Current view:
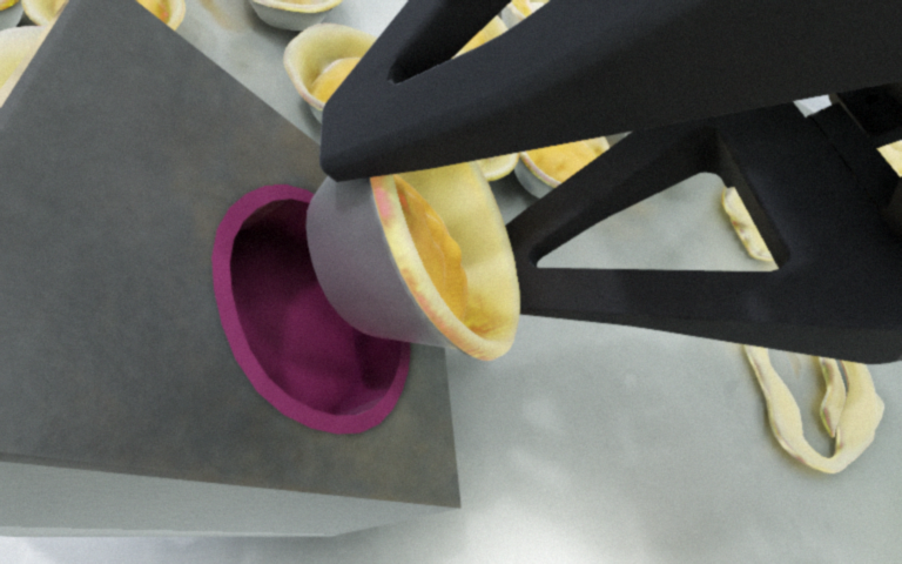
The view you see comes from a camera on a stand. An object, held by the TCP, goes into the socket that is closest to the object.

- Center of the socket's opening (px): [329, 301]
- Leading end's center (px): [355, 261]
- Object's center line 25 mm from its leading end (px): [466, 216]
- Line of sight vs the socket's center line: 50.5°
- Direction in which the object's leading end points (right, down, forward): [-0.88, 0.32, 0.35]
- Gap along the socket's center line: 6.8 mm
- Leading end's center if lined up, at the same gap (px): [354, 289]
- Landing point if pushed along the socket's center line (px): [331, 275]
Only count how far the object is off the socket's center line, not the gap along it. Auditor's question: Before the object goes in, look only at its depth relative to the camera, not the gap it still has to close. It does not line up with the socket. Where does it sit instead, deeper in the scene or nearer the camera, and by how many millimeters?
Deeper in the scene, 4.7 mm
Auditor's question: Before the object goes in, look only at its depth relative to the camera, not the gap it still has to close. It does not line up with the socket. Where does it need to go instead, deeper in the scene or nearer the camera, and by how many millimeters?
Nearer the camera, 4.7 mm
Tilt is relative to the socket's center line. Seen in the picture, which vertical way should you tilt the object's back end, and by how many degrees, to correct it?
Up, 5.2°
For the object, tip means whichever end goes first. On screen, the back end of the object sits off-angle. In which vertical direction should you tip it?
Up
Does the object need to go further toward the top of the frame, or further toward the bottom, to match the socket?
Further toward the bottom
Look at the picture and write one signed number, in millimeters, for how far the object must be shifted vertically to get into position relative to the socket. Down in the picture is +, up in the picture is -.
+4.6 mm
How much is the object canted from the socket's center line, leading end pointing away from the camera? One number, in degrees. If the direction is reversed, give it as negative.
-4.3
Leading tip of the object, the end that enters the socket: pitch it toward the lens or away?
Away
